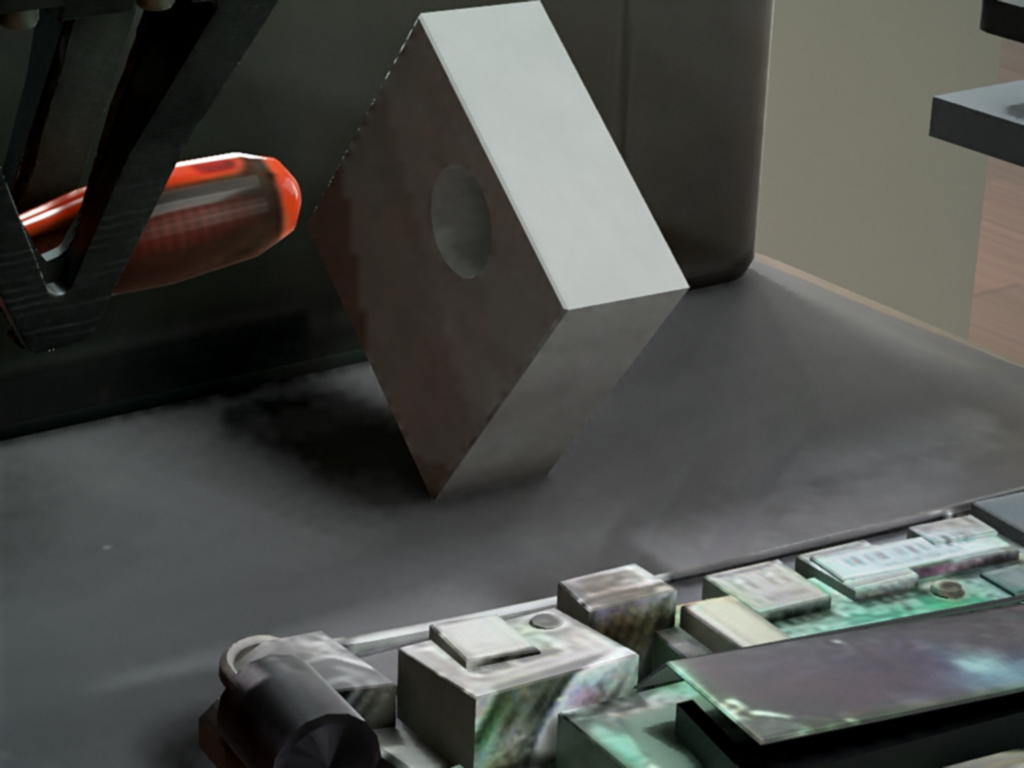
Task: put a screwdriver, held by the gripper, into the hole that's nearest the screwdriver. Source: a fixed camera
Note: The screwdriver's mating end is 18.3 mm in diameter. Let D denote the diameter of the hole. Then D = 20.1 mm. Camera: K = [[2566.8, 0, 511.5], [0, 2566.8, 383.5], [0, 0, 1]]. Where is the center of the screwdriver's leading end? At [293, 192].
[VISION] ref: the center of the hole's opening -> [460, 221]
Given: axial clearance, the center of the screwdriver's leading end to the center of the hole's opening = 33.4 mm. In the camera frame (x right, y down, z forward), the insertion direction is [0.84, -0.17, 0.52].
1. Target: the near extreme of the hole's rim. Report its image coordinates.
[490, 217]
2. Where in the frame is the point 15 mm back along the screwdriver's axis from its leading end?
[213, 212]
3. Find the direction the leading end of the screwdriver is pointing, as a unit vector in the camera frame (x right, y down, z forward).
[0.85, -0.25, 0.46]
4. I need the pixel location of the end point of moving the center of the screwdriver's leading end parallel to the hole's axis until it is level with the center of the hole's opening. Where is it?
[461, 167]
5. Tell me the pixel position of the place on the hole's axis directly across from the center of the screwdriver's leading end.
[294, 248]
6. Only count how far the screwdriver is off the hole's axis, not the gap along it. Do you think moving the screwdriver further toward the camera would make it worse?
Yes
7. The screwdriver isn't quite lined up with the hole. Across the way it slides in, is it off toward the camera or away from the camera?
toward
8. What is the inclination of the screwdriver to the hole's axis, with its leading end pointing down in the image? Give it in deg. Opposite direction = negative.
-5
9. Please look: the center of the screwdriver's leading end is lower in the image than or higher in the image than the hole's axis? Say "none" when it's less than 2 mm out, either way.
higher
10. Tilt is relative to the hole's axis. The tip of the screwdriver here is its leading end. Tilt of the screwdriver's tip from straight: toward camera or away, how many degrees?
Toward, 3°
